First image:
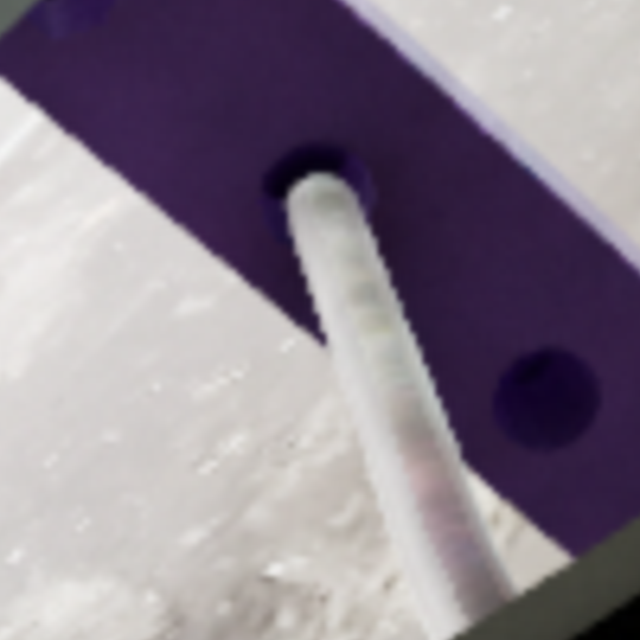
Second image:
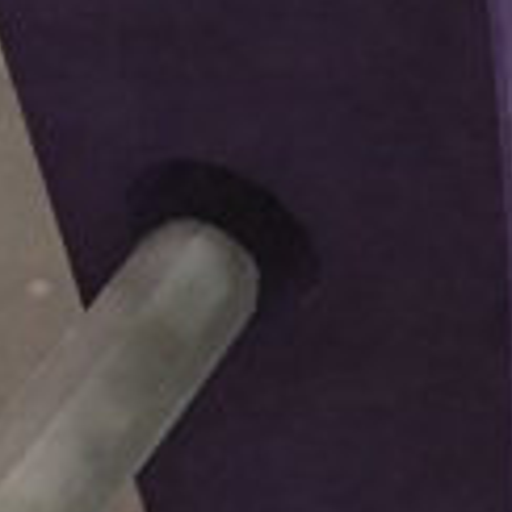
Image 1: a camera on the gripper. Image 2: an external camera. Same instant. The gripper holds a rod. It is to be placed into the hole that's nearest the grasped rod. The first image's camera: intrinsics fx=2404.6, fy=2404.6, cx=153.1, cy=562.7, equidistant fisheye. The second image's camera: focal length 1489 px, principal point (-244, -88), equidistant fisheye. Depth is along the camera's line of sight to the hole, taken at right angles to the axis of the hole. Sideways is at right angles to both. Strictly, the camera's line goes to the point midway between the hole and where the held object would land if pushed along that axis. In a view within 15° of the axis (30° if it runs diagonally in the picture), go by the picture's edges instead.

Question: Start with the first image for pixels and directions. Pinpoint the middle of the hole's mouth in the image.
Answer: (317, 199)
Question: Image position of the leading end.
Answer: (317, 199)
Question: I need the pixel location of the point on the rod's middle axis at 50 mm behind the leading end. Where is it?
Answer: (401, 403)
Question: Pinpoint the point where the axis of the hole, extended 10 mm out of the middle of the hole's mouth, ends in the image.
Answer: (330, 228)
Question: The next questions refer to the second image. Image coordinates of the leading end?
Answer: (216, 248)
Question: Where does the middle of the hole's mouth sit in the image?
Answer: (220, 243)
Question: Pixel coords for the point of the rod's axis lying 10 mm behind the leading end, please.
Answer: (123, 376)
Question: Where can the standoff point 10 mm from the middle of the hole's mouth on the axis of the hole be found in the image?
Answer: (132, 365)
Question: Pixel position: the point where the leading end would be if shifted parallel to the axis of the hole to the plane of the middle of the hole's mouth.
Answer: (222, 241)
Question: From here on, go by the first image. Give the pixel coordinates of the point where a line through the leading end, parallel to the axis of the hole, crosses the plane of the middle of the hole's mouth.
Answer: (316, 197)
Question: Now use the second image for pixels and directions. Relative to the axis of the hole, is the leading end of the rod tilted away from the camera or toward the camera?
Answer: Toward
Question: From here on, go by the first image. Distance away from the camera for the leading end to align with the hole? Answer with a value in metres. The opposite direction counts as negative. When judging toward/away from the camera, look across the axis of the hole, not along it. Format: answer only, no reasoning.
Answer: +0.0002
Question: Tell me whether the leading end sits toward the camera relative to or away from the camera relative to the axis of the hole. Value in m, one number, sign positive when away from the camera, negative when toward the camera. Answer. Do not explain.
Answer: -0.0002
